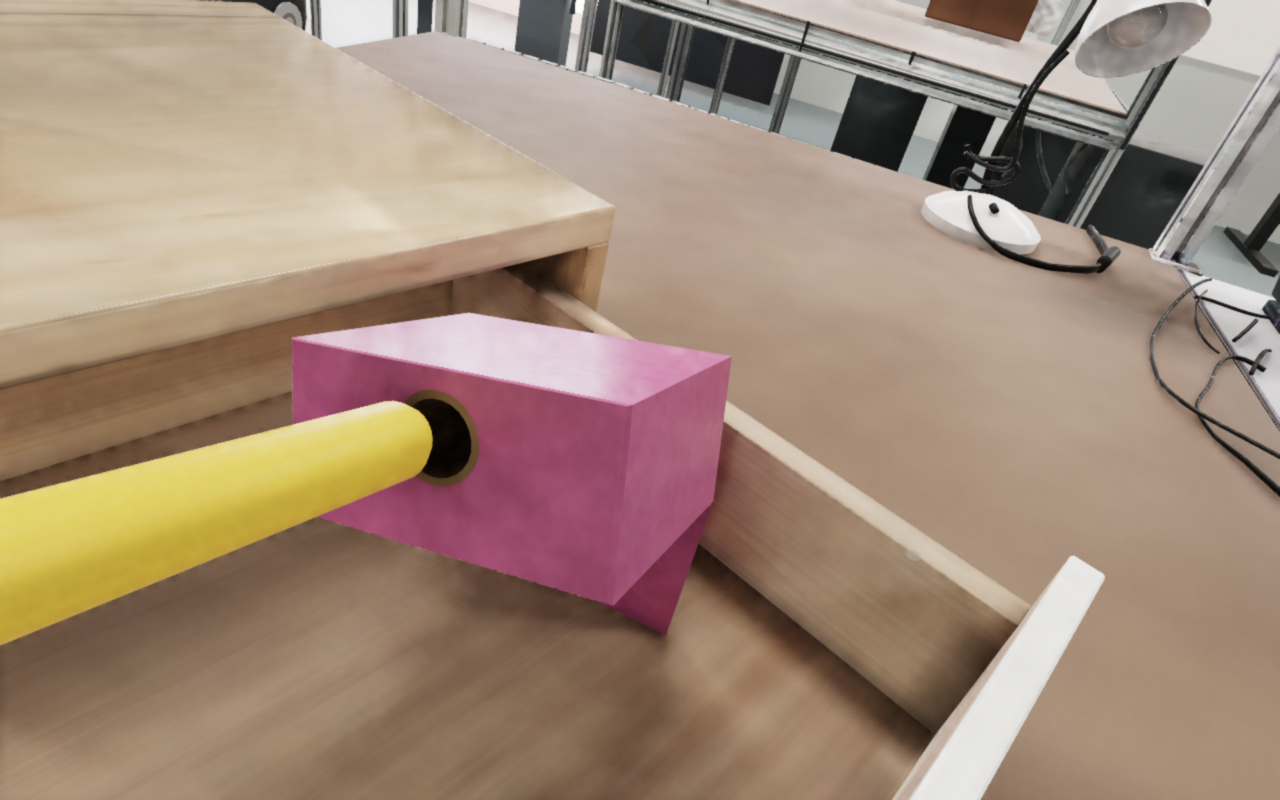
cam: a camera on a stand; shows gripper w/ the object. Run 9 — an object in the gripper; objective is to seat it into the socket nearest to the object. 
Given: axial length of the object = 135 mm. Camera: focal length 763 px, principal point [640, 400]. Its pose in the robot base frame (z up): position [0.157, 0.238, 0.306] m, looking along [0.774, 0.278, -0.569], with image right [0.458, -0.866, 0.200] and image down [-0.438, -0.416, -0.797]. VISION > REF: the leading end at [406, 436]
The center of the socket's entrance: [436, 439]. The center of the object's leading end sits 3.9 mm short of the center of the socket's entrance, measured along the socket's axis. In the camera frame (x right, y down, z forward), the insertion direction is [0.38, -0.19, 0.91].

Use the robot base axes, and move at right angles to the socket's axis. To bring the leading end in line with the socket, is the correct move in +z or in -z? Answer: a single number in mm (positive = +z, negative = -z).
0.2
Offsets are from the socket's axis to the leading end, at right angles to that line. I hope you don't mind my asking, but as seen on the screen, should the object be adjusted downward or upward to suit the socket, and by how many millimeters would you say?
Downward, 2.3 mm
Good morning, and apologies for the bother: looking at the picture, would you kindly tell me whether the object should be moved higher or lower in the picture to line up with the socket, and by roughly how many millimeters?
Lower, by 2.3 mm
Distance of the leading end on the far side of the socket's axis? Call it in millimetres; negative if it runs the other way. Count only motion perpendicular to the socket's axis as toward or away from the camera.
2.8
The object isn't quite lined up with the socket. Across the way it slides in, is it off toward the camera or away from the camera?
away
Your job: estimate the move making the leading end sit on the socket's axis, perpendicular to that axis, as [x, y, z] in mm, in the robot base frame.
[0.1, -3.7, 0.2]
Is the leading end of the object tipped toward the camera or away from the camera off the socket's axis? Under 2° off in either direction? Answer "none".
none
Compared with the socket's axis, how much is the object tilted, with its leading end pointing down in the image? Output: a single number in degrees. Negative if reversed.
1
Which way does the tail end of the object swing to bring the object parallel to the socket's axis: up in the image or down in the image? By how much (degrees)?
Down, 1°
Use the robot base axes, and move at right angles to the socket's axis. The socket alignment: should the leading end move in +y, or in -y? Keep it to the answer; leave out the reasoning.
-y
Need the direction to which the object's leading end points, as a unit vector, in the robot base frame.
[0.95, 0.00, -0.31]
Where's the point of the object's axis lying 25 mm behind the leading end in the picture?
[300, 471]
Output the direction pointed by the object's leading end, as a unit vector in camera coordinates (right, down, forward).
[0.37, -0.17, 0.91]
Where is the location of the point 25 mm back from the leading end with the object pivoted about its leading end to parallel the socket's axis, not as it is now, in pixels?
[300, 473]
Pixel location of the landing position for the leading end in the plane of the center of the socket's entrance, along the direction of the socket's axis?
[420, 431]
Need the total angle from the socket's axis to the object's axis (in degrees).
1°
